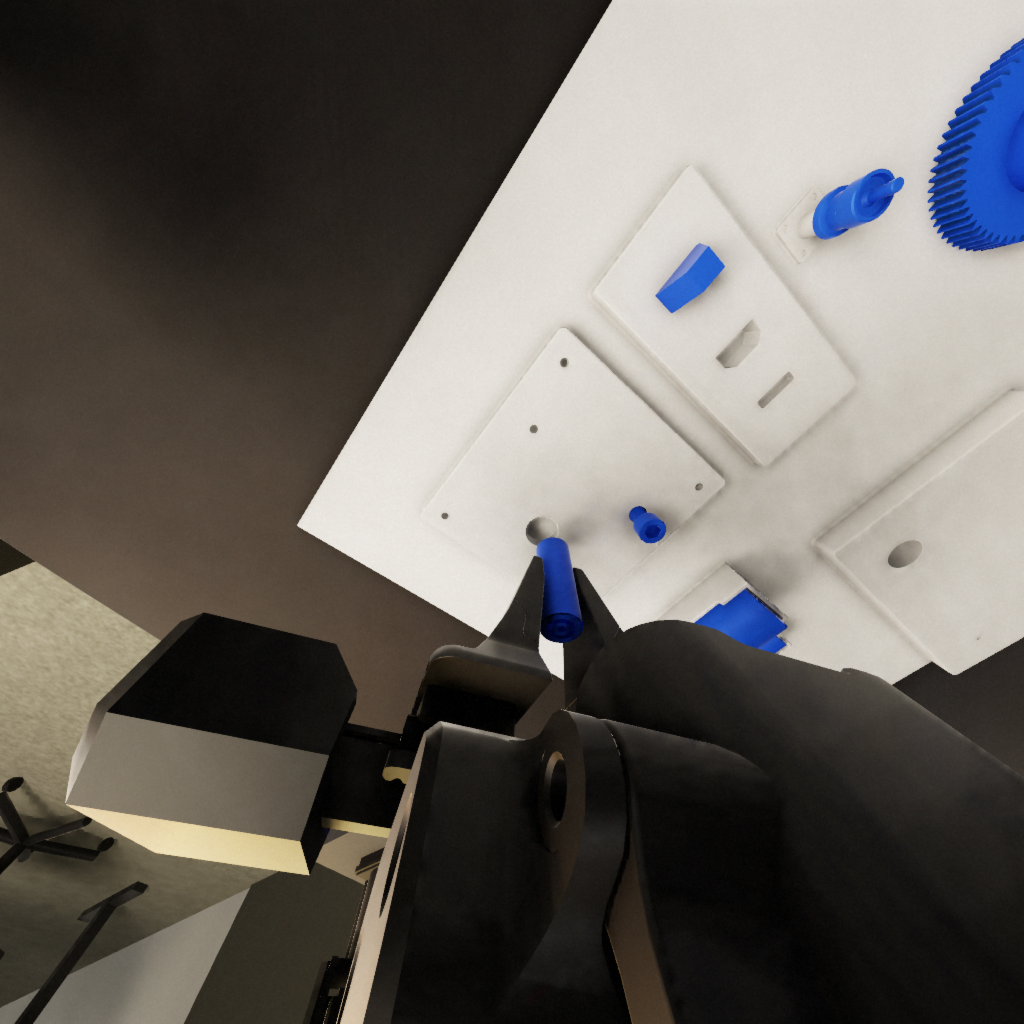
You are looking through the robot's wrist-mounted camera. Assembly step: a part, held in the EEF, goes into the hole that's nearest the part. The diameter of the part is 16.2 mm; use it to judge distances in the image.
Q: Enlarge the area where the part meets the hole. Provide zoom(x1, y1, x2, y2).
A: zoom(500, 470, 680, 650)
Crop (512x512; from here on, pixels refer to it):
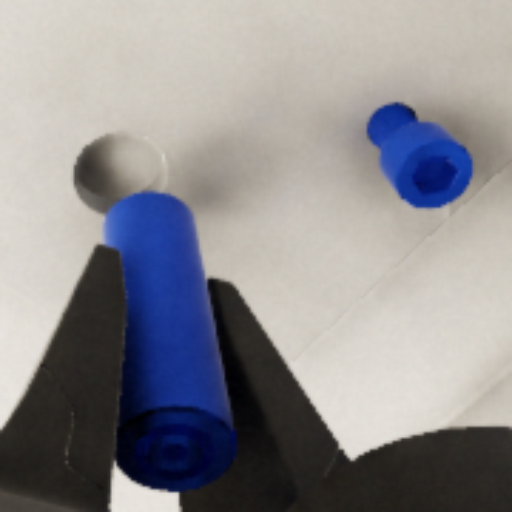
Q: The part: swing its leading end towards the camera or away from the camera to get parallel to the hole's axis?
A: away
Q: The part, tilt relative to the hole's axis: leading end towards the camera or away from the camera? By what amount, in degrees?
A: towards, 5°
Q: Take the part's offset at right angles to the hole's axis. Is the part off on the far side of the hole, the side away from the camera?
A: Yes
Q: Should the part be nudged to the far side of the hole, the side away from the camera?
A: No
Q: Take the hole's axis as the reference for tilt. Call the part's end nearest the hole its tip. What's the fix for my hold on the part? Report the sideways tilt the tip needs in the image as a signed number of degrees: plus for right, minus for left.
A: -5°
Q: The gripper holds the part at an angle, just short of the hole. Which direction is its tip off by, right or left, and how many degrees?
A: Right, 5 degrees
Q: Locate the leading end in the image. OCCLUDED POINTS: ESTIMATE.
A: [148, 228]
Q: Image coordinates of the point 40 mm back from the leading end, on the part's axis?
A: [168, 402]
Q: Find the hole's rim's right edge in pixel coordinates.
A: [166, 164]
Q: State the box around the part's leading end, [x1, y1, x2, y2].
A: [102, 189, 195, 264]
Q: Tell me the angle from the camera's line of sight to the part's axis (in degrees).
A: 37°
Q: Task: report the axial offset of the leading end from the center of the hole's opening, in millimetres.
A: 11.2 mm
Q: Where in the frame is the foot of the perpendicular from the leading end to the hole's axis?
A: [127, 205]
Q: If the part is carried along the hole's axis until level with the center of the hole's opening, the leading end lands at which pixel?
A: [140, 197]
